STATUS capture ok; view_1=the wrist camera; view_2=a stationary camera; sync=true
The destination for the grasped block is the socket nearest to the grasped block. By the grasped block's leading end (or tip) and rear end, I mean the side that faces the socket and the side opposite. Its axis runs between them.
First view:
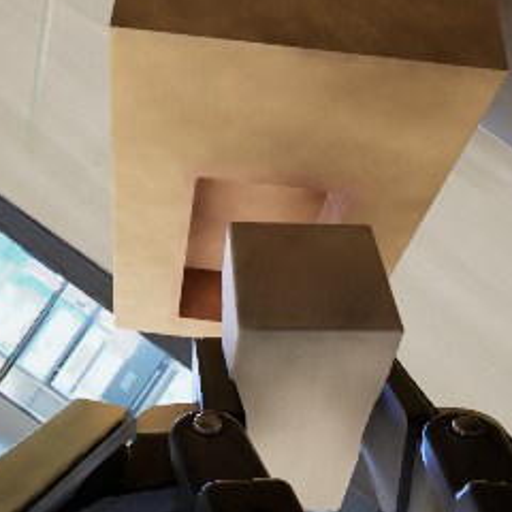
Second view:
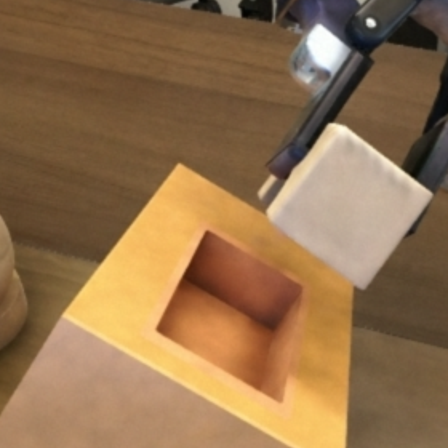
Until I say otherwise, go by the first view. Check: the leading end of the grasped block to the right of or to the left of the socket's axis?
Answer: Right
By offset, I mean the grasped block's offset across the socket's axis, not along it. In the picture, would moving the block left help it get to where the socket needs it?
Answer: Yes
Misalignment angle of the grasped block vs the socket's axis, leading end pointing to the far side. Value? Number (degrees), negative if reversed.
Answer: 15
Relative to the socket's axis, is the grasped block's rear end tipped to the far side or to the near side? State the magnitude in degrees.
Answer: Near side, 15°
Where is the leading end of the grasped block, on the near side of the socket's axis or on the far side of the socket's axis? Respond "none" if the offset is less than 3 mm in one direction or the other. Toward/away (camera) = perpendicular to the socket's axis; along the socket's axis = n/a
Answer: Near side
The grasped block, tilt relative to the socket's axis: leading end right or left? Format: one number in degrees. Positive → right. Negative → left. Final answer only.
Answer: -8
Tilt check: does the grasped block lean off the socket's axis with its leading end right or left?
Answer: Left
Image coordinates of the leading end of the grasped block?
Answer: (279, 324)
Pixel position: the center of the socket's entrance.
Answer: (252, 264)
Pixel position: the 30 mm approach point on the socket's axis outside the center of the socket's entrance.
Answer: (246, 373)
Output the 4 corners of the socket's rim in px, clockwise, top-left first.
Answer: (196, 176), (352, 194), (294, 330), (177, 317)
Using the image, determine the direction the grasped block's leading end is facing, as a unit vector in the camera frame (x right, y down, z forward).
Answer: [-0.01, -0.67, 0.74]
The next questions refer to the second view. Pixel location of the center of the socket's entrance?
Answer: (239, 305)
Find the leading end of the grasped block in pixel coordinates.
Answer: (303, 237)
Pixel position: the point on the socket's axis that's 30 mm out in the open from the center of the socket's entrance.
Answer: (299, 214)
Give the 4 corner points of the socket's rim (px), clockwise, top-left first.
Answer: (206, 229), (303, 286), (282, 404), (153, 330)
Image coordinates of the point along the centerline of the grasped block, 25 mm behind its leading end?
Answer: (358, 164)
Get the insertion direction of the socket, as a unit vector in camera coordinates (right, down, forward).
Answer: [-0.54, 0.82, 0.16]
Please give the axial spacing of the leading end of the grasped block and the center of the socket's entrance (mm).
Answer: 21.7 mm
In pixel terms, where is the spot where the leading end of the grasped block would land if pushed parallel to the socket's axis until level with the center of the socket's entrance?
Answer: (262, 299)
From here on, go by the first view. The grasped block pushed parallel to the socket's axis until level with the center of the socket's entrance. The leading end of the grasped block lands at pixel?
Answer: (281, 245)
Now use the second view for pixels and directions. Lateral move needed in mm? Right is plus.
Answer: -4.3 mm
